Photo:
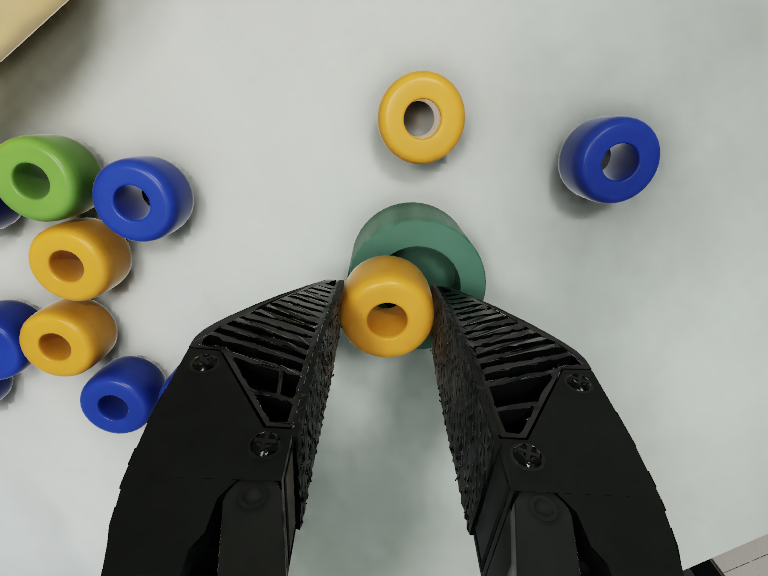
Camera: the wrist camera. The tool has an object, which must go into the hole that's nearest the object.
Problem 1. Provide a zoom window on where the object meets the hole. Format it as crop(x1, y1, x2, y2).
crop(280, 190, 520, 430)
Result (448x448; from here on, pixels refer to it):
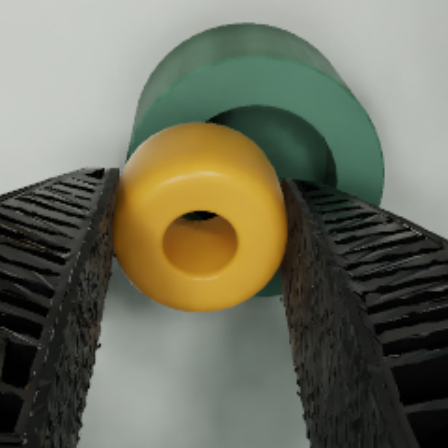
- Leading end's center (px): (198, 190)
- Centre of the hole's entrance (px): (254, 184)
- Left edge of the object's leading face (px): (122, 199)
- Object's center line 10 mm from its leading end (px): (199, 217)
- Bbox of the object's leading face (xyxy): [122, 119, 273, 255]
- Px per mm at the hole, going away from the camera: 5.3
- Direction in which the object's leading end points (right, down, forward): [-0.01, -0.44, 0.90]
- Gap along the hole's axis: 1.3 mm
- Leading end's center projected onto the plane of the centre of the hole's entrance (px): (198, 187)

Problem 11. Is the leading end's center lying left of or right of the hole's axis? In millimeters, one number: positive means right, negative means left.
-9.9

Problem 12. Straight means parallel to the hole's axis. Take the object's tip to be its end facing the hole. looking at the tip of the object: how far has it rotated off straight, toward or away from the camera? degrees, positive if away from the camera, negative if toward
-5°
